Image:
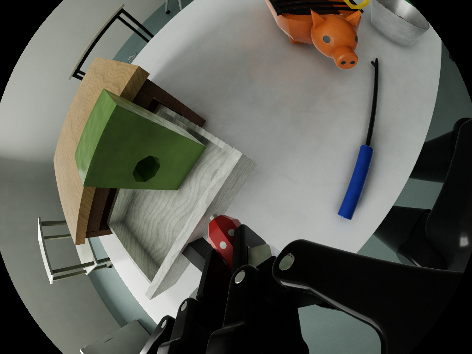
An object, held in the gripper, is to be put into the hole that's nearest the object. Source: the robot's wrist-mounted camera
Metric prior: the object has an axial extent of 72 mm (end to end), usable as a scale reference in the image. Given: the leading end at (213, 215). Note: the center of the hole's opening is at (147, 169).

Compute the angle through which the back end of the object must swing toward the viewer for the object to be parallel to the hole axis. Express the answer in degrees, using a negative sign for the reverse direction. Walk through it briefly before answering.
If it were straight, the object would be seen about 75° from end-on
It's seen about 69° from end-on
Its back end leans 75 - 69 = 6° toward the viewer, so its leading end points away from the viewer
=> -6

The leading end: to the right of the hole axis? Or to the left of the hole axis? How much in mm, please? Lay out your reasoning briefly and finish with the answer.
Leading end at (213, 215), hole at (147, 169)
Gap along the axis ≈ 55.5 mm
Pushed straight in, it lands at (165, 167)
Its miss has a component of 15.4 px to the right
Scale that way ≈ 1.3 px/mm
Offset = 15.4 / 1.3 = 11.8 mm
=> 11.8 mm right

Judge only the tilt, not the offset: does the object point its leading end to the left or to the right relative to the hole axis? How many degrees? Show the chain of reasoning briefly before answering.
Leading end at (213, 215)
20 mm back along its center line: (230, 240)
If it were straight, that would be at (235, 236)
The difference has a component of 6.2 px to the left
At about 1.56 px/mm, that's 6.2 / 1.56 = 4.0 mm
Its back end leans asin(4.0 / 20) = 12° that way, so its leading end points to the right
=> 12° right

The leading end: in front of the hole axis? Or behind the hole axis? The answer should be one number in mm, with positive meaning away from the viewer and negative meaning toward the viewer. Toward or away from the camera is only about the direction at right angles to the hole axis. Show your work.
Leading end at (213, 215), hole at (147, 169)
Gap along the axis ≈ 55.5 mm
Pushed straight in, it lands at (165, 167)
Its miss has a component of 10.9 px away from the viewer
Scale that way ≈ 0.81 px/mm
Offset = 10.9 / 0.81 = 13.5 mm
=> 13.5
